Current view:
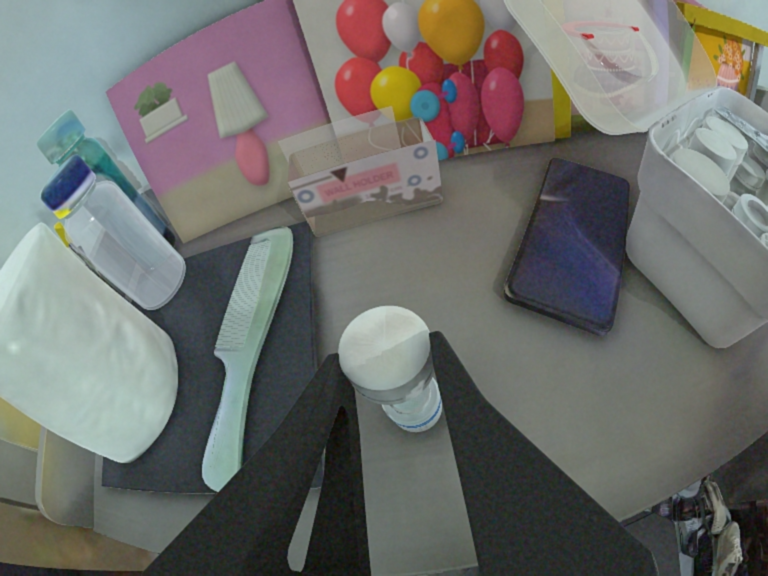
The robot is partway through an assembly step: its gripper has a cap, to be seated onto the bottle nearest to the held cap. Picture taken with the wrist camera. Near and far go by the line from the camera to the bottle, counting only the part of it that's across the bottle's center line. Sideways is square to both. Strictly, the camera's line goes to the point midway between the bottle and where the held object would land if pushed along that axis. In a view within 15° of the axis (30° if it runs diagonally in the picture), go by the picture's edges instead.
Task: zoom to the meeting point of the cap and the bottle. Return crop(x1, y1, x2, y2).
crop(300, 290, 490, 480)
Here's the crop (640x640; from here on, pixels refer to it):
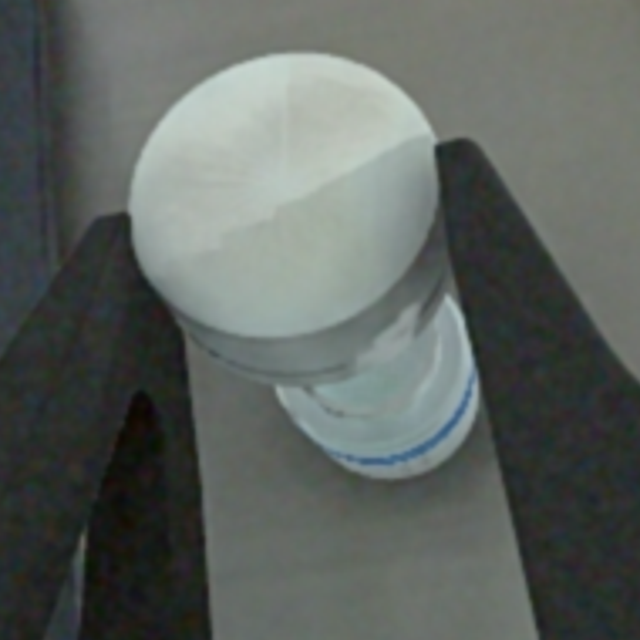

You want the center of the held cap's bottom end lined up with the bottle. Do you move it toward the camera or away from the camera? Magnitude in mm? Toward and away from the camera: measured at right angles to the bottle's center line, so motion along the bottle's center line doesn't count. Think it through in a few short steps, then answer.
Leading end at x=308, y=243, bottle at x=360, y=340
Gap along the axis ≈ 55.0 mm
Pushed straight on, it lands at x=384, y=376
Its miss has a component of 43.0 px toward the camera
Scale that way ≈ 6.99 px/mm
Offset = 43.0 / 6.99 = 6.2 mm
Answer: Away, 6.2 mm

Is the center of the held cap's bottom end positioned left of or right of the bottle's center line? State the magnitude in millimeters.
Right, 0.3 mm

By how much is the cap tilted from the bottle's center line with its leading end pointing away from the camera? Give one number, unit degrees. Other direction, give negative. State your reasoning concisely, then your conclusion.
If it were straight, the cap would be seen about 22° from end-on
It's seen about 26° from end-on
Its back end leans 26 - 22 = 4° away from the camera, so its leading end points toward the camera
Answer: -4

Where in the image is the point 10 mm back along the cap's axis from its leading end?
x=284, y=196

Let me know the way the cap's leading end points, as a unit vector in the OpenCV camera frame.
[0.22, 0.58, 0.79]

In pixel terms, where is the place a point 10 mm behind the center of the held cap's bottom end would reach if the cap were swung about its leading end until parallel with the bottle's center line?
x=285, y=203

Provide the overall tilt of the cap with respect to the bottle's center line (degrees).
4 degrees
